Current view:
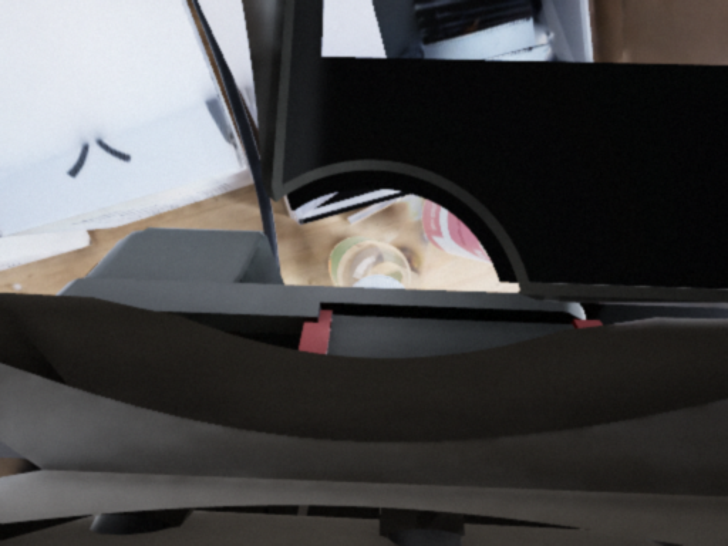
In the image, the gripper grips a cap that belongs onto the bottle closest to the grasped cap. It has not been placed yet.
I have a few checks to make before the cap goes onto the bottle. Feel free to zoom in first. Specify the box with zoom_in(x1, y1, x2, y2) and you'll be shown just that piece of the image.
zoom_in(290, 210, 450, 370)
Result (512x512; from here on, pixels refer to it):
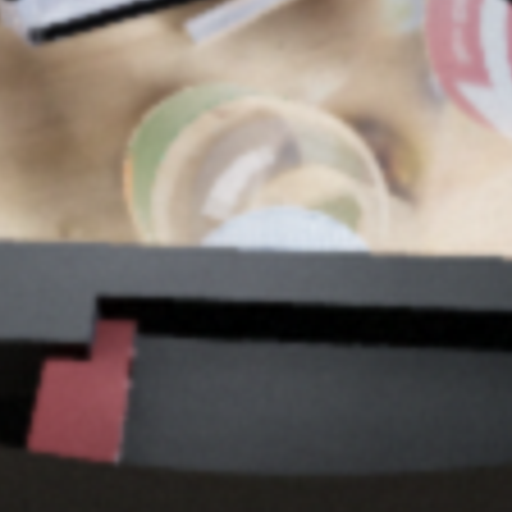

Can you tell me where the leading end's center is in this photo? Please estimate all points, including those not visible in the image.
[282, 311]

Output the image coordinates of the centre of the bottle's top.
[350, 263]

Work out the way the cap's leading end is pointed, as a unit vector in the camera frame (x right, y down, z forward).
[0.02, -0.21, 0.98]

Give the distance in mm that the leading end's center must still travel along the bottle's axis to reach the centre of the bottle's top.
8.9 mm

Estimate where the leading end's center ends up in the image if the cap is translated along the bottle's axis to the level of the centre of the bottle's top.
[265, 295]

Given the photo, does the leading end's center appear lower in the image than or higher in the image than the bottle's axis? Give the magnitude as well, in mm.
4.3 mm lower

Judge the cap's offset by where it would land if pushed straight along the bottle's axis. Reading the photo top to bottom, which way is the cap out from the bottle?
Toward the bottom

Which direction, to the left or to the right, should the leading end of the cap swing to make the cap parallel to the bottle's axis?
left

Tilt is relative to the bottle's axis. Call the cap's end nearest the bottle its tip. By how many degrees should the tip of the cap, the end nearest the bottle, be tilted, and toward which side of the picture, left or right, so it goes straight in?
16° to the left
